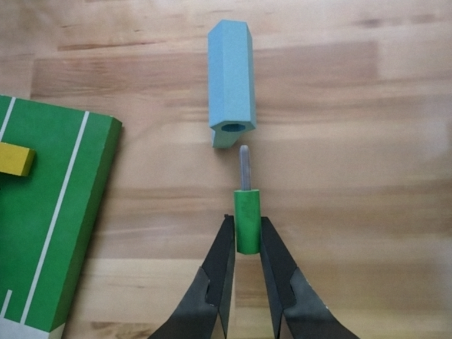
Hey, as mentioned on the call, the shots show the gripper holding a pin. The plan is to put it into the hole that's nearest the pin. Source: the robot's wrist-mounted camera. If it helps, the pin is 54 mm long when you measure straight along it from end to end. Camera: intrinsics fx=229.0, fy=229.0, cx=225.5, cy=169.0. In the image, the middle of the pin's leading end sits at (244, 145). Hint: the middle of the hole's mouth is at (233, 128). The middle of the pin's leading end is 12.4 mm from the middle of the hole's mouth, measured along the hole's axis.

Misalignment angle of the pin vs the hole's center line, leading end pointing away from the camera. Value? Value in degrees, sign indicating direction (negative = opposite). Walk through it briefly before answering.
If it were straight, the pin would be seen about 76° from end-on
It's seen about 83° from end-on
Its back end leans 83 - 76 = 7° further from the camera, so its leading end points nearer to the camera
=> -7

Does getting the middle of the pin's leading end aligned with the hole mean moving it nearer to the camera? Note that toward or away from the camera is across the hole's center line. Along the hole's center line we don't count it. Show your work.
Leading end at (244, 145), hole at (233, 128)
Gap along the axis ≈ 12.4 mm
Pushed straight in, it lands at (243, 122)
Its miss has a component of 4.8 px nearer to the camera
Scale that way ≈ 0.61 px/mm
Offset = 4.8 / 0.61 = 7.9 mm
=> No

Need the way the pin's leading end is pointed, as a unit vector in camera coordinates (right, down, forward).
[-0.05, -1.00, 0.02]

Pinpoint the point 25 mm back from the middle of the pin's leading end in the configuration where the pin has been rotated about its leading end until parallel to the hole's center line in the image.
(245, 194)

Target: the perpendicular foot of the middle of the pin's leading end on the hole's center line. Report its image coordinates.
(233, 149)
